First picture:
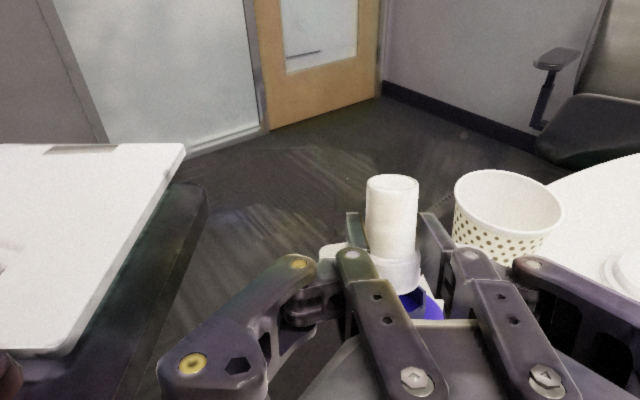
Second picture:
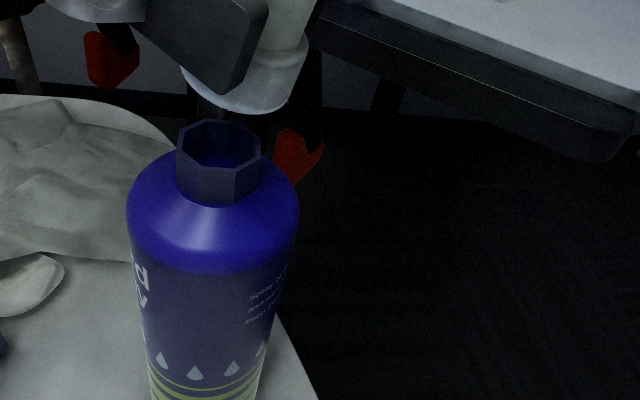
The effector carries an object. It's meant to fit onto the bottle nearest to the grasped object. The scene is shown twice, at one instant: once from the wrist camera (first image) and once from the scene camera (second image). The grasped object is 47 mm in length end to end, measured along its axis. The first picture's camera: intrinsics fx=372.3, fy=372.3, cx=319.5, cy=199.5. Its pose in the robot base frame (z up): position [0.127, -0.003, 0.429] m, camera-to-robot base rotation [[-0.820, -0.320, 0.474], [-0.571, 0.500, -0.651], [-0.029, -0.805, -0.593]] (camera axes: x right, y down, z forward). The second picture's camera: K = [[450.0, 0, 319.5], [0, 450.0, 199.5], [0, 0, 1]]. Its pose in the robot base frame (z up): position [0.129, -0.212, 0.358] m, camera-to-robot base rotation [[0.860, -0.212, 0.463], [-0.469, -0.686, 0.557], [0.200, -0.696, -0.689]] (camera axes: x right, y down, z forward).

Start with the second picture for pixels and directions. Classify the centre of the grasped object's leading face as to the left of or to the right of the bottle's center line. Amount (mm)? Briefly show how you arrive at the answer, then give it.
Leading end at [237, 74], bottle at [219, 143]
Gap along the axis ≈ 15.9 mm
Pushed straight on, it lands at [233, 124]
Its miss has a component of 11.7 px to the right
Scale that way ≈ 3.73 px/mm
Offset = 11.7 / 3.73 = 3.1 mm
Final answer: Right, 3.1 mm
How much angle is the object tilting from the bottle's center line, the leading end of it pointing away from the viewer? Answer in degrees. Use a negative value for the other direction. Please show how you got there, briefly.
If it were straight, the object would be seen about 60° from end-on
It's seen about 53° from end-on
Its rear end leans 60 - 53 = 7° toward the viewer, so its leading end points away from the viewer
Final answer: 7
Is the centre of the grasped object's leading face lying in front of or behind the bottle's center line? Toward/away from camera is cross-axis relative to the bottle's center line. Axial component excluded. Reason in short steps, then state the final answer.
The second picture: leading end at [237, 74], bottle at [219, 143]
The first picture: leading end at [387, 277], bottle at [403, 295]
Let g be the gap along the axis, d the offset away from the second picture's camera, and s the offset to the right in the second picture
s ≈ 3.2 mm
In the second picture it looks 18.0 mm out along the axis: 0.78 g + 0.63 d - 0.01 s = 18.0
In the first picture it looks 6.6 mm out along the axis: 0.65 g - 0.58 d + 0.49 s = 6.6
Solving: g = 15.8 mm, d = 9.0 mm
Final answer: Behind
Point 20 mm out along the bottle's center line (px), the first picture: [408, 266]
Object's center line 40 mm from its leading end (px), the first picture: [392, 197]
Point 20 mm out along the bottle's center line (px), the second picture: [223, 77]
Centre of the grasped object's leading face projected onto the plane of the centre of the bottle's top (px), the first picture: [385, 299]
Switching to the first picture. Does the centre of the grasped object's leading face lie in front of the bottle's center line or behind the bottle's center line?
In front
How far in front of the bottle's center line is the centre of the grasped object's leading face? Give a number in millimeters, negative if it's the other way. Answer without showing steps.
4.6
